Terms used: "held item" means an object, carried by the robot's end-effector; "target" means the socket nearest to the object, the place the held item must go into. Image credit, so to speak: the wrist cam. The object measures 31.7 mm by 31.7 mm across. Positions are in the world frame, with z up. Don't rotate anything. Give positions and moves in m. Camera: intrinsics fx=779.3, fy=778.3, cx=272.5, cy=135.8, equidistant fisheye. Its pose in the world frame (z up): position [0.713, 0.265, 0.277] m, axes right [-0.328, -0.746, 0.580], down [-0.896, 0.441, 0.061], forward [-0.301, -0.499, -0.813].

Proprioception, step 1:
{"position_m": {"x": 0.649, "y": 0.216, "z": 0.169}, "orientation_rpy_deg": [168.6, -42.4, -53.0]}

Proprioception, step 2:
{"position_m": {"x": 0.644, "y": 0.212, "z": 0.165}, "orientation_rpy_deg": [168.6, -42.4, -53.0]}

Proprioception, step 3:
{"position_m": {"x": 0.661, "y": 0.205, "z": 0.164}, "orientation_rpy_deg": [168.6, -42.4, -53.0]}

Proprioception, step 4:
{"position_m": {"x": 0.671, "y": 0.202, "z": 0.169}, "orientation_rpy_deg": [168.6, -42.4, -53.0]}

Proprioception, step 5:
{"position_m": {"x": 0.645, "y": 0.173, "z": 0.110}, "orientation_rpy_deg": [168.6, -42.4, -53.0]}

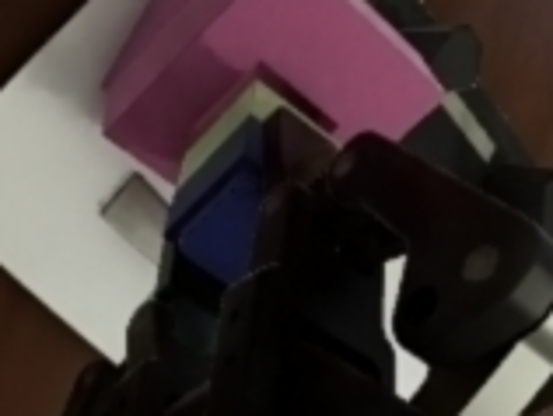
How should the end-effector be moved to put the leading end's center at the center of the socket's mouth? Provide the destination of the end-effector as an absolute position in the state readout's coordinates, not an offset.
{"x": 0.648, "y": 0.167, "z": 0.102}
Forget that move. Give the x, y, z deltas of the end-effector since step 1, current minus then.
{"x": -0.004, "y": -0.043, "z": -0.059}
